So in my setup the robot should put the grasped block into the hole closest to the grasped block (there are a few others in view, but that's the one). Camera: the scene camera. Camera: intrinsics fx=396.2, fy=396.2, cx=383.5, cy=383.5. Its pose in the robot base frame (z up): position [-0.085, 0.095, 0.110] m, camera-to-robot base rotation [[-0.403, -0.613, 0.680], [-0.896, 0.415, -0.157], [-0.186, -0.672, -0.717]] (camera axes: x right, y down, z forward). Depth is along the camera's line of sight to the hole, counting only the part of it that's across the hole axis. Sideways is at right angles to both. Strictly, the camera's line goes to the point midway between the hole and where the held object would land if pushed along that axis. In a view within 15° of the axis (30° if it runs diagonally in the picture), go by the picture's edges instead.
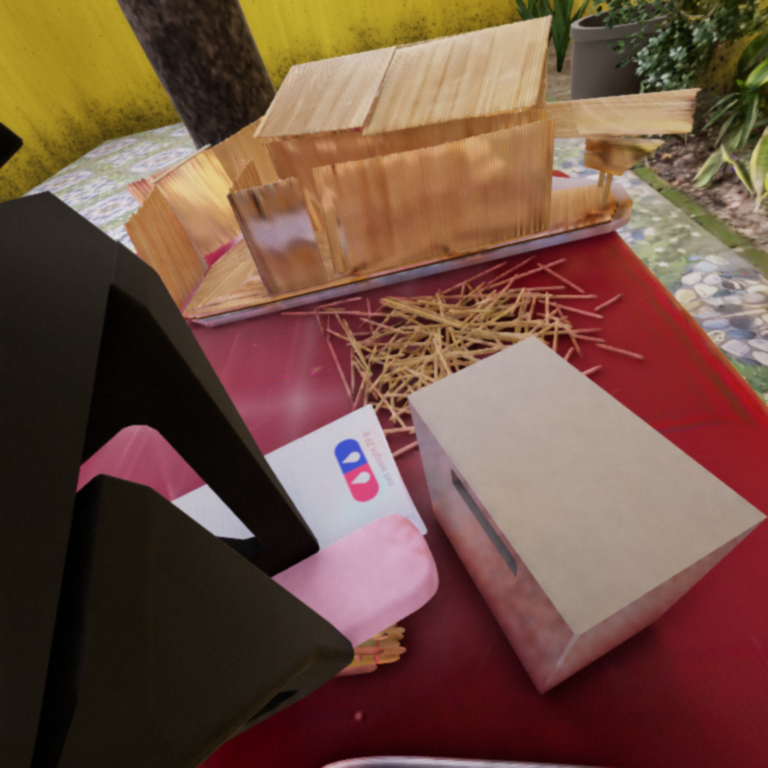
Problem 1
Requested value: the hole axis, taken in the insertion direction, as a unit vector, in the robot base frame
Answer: [0.00, -1.00, 0.00]
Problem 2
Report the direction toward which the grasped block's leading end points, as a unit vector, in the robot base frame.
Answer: [0.01, -1.00, 0.03]
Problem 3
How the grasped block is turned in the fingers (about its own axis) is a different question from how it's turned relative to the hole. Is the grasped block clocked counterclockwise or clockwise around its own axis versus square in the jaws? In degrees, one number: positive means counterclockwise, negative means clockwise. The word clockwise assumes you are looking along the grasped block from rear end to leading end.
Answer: +14
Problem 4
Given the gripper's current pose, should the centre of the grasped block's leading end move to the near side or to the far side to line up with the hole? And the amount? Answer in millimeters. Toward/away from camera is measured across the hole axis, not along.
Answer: near side, 14 mm
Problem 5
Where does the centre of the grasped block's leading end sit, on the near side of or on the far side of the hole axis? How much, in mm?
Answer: far side, 14 mm
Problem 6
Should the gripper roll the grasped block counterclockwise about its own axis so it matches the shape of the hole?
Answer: no
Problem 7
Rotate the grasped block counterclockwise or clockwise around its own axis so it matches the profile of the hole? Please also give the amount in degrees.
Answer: clockwise, 14 degrees
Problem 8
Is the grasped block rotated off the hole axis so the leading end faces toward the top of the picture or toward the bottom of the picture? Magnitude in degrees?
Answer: up, 1 degree
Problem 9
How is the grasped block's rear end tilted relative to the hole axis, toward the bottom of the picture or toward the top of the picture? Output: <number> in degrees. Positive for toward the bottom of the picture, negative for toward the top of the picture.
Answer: +1
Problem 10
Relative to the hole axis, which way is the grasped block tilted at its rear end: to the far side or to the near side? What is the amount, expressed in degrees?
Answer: far side, 1 degree
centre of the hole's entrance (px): [480, 518]
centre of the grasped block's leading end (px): [426, 542]
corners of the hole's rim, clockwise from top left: [449, 465], [517, 563], [516, 578], [452, 483]
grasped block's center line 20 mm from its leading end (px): [353, 583]
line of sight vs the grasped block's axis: 87 degrees
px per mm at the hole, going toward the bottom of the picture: 5.0
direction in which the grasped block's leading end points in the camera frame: [0.89, -0.44, 0.14]
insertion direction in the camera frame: [0.90, -0.42, 0.16]
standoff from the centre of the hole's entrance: 12 mm
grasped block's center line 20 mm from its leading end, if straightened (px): [352, 582]
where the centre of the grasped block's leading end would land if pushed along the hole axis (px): [467, 519]
